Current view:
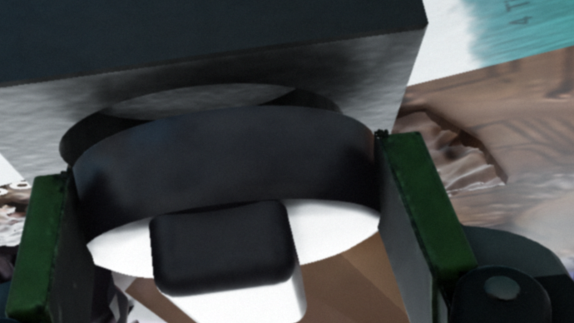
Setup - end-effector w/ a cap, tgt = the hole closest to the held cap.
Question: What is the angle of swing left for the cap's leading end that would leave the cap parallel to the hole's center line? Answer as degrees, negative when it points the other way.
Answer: 0
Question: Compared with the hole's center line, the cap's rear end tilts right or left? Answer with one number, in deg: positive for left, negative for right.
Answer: 0
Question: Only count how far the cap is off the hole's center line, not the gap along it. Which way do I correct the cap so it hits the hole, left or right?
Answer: left
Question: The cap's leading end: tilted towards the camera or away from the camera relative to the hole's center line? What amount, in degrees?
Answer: 0°
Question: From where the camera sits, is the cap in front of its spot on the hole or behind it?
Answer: in front
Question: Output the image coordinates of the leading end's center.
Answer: (221, 161)
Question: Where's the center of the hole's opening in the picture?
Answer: (200, 140)
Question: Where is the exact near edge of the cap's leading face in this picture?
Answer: (216, 107)
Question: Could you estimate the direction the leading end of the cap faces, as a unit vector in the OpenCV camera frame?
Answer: [-0.08, -0.89, 0.45]
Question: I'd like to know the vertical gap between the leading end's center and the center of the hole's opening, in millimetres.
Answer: 9
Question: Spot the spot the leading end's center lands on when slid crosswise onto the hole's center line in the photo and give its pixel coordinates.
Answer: (205, 178)
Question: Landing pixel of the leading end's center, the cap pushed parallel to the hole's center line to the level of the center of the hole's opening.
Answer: (216, 122)
